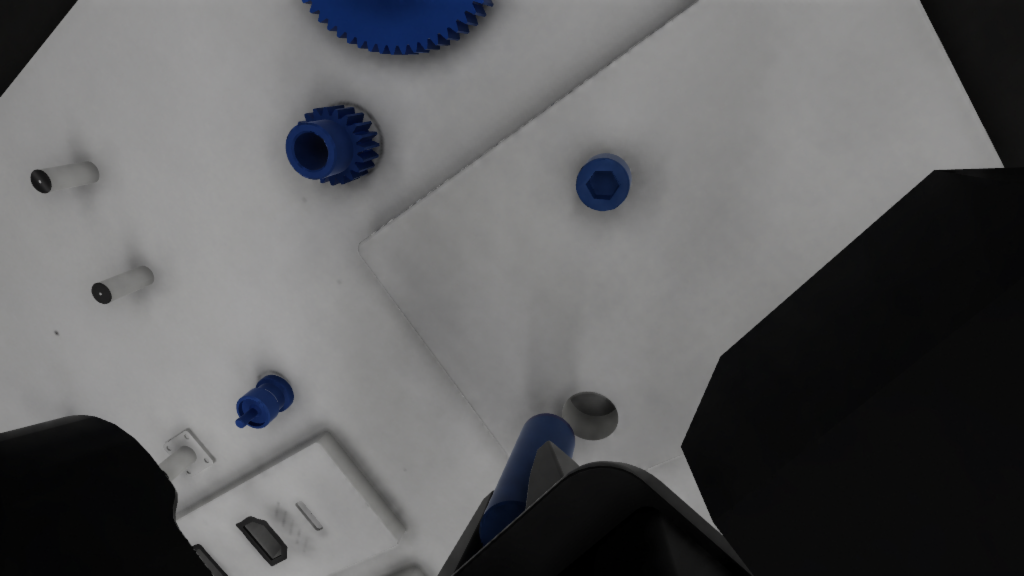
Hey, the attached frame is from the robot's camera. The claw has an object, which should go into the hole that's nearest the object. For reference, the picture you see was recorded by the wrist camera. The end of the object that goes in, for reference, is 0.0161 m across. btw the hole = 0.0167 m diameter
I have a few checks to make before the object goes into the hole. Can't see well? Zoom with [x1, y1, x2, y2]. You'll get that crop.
[410, 276, 710, 576]
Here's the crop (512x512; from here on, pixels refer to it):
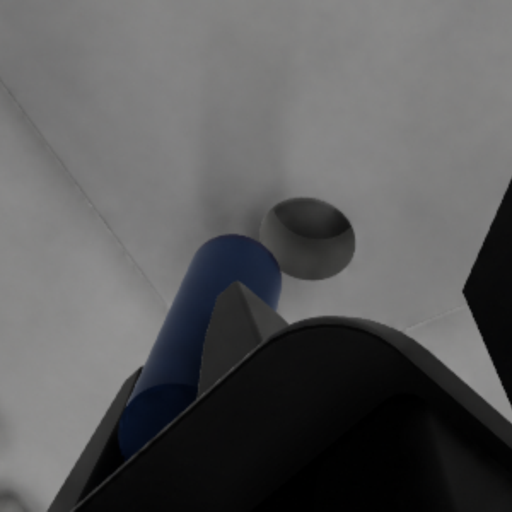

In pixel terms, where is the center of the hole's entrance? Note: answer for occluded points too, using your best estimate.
(306, 239)

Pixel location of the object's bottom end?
(235, 277)

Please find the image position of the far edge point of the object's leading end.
(225, 319)

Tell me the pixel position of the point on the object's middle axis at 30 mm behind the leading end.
(205, 365)

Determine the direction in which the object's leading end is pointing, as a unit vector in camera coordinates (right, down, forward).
[0.20, -0.17, 0.96]

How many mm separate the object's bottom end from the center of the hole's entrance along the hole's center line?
11.1 mm

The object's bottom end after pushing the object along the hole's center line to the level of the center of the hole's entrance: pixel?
(246, 242)

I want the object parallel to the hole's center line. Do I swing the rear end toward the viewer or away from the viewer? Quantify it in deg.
away, 10°

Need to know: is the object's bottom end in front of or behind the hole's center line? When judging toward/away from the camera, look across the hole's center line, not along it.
behind

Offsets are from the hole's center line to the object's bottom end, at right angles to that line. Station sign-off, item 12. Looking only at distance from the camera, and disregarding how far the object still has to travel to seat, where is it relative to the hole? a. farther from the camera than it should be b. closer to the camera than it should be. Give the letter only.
a
